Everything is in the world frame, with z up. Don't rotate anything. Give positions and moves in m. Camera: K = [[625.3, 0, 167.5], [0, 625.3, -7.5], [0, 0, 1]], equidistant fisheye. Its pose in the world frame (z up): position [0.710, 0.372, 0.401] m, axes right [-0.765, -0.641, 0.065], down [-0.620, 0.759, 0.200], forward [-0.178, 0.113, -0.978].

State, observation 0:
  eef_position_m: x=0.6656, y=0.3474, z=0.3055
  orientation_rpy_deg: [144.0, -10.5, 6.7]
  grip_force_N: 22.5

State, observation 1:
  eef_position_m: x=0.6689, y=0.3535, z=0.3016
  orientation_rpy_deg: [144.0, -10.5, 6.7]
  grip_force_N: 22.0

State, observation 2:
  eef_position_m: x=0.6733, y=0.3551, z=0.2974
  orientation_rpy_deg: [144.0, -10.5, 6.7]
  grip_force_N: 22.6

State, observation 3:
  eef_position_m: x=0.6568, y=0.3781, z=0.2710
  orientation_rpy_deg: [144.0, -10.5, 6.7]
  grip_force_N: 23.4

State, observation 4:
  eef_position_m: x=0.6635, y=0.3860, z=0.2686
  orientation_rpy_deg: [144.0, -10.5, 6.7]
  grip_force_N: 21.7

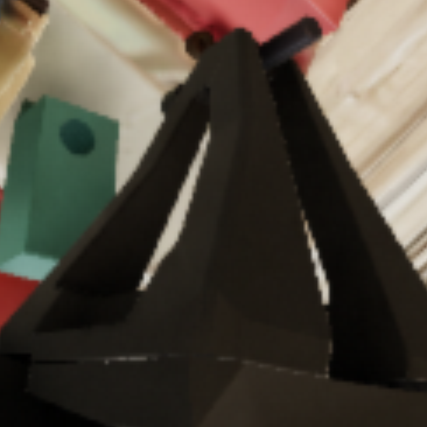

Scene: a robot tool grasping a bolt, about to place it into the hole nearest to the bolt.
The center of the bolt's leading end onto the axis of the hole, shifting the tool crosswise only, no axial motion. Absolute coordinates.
x=0.6765, y=0.3899, z=0.2748

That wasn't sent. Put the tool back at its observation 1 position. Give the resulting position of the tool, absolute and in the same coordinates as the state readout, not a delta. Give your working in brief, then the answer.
Now at x=0.6635, y=0.3860, z=0.2686
Move by x=0.0054, y=-0.0325, z=0.0330
x: 0.6635 + 0.0054 = 0.6689
y: 0.3860 - 0.0325 = 0.3535
z: 0.2686 + 0.0330 = 0.3016
=> x=0.6689, y=0.3535, z=0.3016

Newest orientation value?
[144.0, -10.5, 6.7]
